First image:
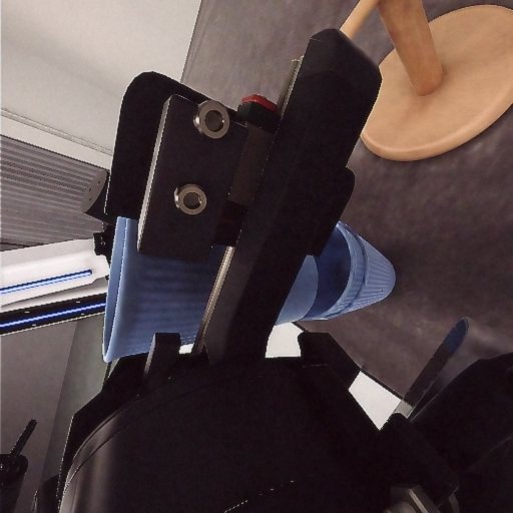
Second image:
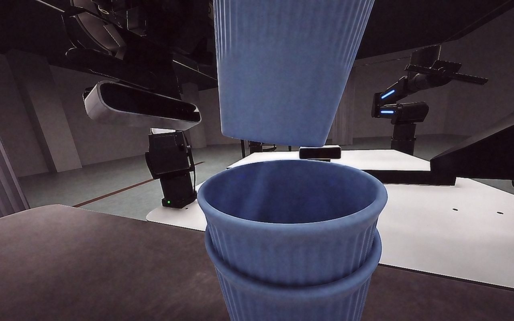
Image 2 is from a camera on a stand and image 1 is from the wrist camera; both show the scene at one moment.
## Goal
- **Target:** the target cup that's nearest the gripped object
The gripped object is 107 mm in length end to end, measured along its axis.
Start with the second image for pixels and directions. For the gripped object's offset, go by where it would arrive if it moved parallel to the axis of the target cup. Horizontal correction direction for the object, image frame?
right

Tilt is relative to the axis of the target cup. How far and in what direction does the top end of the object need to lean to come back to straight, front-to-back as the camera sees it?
2° toward the camera

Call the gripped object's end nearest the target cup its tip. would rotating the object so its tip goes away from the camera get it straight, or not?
yes

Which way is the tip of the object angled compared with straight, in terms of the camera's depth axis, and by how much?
Toward the camera, 2°

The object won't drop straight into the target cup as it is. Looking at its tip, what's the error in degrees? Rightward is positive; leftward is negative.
-11°

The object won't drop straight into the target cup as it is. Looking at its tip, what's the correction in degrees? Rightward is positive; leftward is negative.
+11°

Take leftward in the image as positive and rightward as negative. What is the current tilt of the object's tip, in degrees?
11°

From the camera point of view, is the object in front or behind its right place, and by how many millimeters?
Behind, 13 mm

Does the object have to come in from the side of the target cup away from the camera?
Yes

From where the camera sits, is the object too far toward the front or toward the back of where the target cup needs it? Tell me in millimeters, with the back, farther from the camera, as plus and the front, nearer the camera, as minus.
+13 mm
